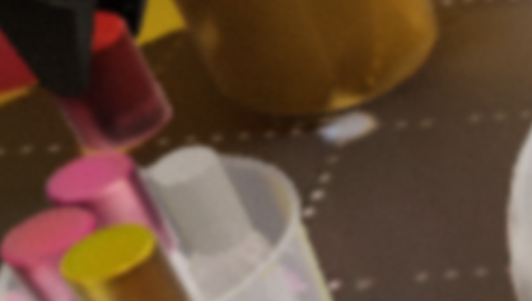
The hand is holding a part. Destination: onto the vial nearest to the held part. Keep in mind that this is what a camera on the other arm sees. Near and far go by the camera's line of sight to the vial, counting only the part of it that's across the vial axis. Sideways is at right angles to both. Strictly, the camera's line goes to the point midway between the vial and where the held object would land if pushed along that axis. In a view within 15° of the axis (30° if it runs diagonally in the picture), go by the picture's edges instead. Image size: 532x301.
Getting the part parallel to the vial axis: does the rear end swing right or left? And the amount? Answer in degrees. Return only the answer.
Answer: 0°
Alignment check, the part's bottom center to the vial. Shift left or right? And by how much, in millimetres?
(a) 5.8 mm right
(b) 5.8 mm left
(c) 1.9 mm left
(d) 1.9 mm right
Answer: a
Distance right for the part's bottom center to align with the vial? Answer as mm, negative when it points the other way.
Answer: 5.8
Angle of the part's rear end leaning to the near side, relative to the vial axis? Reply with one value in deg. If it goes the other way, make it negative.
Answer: 0
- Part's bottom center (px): [125, 124]
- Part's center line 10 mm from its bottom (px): [104, 86]
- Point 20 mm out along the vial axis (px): [144, 91]
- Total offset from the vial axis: 6.1 mm
